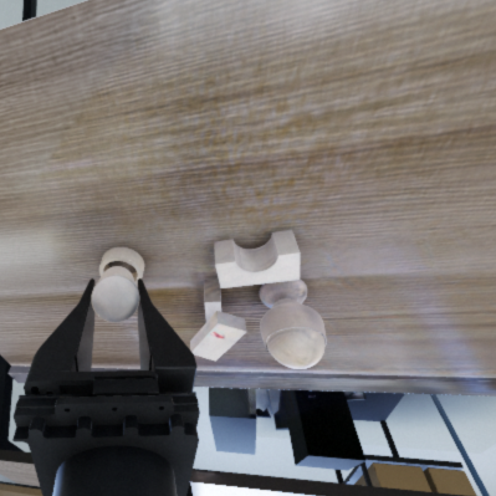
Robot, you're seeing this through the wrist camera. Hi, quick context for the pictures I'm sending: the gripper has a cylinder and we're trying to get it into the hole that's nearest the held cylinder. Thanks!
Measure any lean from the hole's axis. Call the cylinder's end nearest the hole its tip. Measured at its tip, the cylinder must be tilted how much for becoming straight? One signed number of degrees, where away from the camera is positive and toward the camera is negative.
-43°
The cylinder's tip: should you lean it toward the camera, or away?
toward
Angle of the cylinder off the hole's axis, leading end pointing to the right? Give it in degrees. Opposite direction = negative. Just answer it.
-1
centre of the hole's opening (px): (120, 273)
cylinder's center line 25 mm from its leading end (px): (117, 286)
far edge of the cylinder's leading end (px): (113, 298)
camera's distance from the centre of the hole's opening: 29.4 cm
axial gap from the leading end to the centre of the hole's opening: 13.4 mm
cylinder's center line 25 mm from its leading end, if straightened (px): (111, 303)
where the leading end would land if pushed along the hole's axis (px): (120, 272)
